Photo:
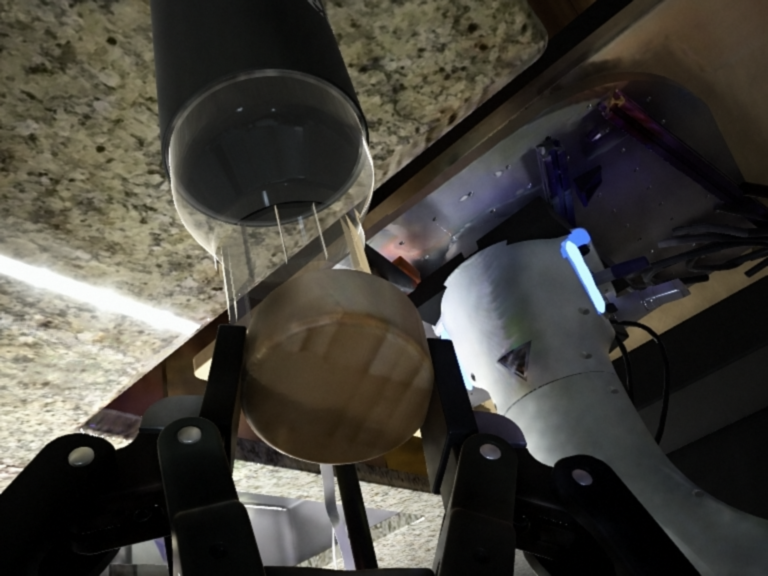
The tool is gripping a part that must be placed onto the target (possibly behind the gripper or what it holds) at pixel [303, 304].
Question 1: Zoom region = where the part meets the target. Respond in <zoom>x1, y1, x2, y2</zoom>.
<zoom>150, 140, 510, 500</zoom>
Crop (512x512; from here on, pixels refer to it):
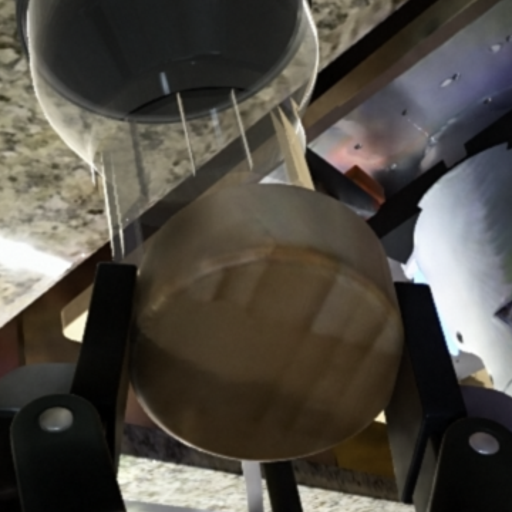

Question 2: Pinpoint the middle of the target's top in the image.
(217, 234)

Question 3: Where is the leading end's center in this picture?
(266, 289)

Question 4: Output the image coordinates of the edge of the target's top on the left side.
(113, 259)

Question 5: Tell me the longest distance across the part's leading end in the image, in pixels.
252

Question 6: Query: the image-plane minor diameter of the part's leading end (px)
200

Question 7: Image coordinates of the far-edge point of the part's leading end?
(279, 381)

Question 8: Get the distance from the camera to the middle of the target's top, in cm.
18.6 cm

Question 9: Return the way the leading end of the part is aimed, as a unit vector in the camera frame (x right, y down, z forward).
[-0.08, -0.54, 0.84]

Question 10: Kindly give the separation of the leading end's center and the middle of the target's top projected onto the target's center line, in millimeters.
15.3

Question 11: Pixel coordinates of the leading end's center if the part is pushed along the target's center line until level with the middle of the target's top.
(250, 227)

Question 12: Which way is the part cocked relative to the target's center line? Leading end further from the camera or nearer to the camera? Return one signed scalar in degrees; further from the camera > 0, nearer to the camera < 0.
21.9

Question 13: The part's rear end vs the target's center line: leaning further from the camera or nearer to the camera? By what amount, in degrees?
21.9° nearer

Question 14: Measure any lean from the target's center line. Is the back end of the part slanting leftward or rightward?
It slants leftward.

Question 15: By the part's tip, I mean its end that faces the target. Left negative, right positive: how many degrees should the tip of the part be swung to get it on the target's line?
-8.0°

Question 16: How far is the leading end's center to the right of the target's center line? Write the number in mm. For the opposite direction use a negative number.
6.9
